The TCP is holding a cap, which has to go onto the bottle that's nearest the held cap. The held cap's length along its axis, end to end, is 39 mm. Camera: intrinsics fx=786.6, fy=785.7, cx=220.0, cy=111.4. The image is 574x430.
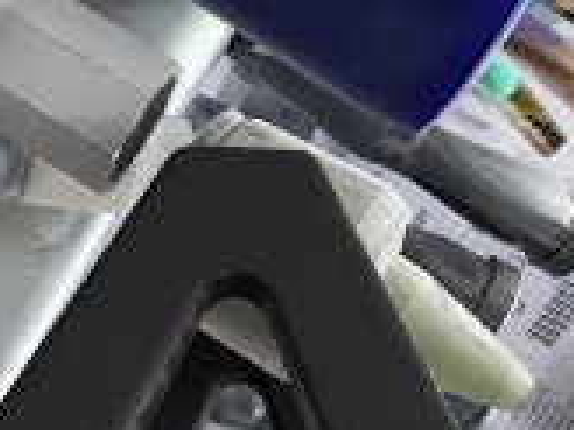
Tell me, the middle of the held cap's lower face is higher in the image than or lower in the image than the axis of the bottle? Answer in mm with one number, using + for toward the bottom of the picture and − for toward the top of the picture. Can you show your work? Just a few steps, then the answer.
Leading end at x=192, y=200, bottle at x=143, y=129
Gap along the axis ≈ 8.9 mm
Pushed straight on, it lands at x=125, y=159
Its miss has a component of 35.2 px toward the bottom of the picture
Scale that way ≈ 8.83 px/mm
Offset = 35.2 / 8.83 = 4.0 mm
Answer: 4.0
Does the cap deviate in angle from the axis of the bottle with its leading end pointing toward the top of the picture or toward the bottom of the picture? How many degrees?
2° down
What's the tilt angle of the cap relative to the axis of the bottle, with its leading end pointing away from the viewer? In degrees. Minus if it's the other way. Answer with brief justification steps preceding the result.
If it were straight, the cap would be seen about 88° from end-on
It's seen about 73° from end-on
Its tail end leans 88 - 73 = 15° toward the viewer, so its leading end points away from the viewer
Answer: 15
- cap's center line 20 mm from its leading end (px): x=352, y=289
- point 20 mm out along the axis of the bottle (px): x=295, y=220
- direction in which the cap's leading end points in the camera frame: [-0.85, -0.43, 0.31]
